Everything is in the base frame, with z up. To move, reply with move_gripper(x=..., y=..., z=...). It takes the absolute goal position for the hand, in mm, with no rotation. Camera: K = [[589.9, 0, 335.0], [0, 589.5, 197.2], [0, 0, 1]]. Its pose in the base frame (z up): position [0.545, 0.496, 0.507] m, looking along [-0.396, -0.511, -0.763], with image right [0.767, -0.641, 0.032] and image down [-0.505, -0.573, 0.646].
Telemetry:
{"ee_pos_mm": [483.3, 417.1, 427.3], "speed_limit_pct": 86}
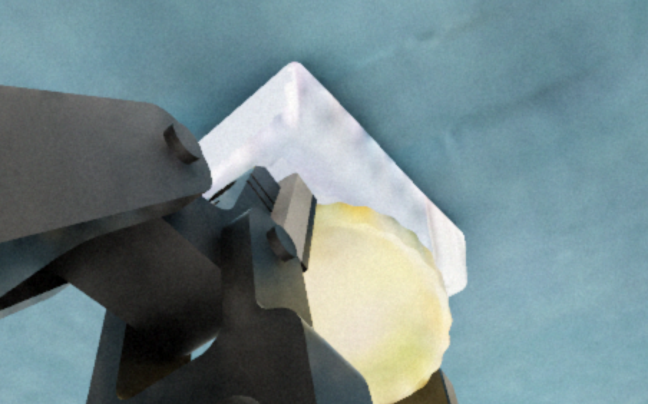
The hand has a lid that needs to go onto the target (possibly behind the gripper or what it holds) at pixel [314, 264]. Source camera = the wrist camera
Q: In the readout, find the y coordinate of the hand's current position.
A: 417.1 mm
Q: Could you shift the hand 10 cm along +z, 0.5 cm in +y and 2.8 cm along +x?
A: move_gripper(x=511.3, y=422.1, z=527.3)
